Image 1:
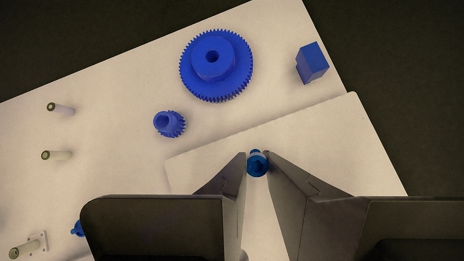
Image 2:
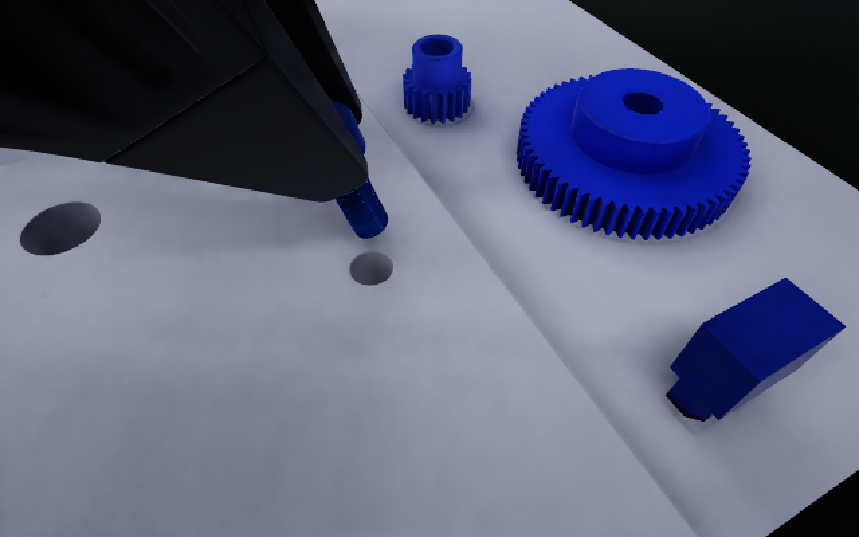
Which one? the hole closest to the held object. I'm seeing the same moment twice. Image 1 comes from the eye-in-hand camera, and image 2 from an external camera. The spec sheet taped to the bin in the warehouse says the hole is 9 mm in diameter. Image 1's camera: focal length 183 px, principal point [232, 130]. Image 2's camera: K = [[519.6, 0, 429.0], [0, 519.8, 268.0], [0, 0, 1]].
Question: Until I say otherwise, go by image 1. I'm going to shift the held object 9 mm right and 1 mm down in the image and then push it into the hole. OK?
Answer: Not yet. Swing the held object's rear end 15 deg up in the image, pivoting on its leading end. Then make that move, and slide it straight in.
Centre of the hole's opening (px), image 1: [267, 155]
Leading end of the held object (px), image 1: [255, 154]
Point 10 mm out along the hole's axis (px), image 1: [268, 155]
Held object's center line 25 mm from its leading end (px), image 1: [256, 165]
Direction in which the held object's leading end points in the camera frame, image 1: [0.09, -0.11, 0.99]
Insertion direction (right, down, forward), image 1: [0.12, 0.14, 0.98]
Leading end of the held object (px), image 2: [371, 223]
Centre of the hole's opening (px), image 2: [371, 267]
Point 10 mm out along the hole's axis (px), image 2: [366, 235]
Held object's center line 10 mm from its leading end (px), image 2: [354, 192]
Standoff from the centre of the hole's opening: 4 mm
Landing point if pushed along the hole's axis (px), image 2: [373, 237]
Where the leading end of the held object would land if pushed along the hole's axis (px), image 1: [255, 154]

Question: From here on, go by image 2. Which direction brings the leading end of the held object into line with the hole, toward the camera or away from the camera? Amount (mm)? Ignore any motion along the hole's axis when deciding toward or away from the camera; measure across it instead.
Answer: Toward, 9 mm

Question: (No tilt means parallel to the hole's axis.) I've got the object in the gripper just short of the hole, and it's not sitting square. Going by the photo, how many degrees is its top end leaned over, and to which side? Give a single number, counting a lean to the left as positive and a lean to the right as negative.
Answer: 15°
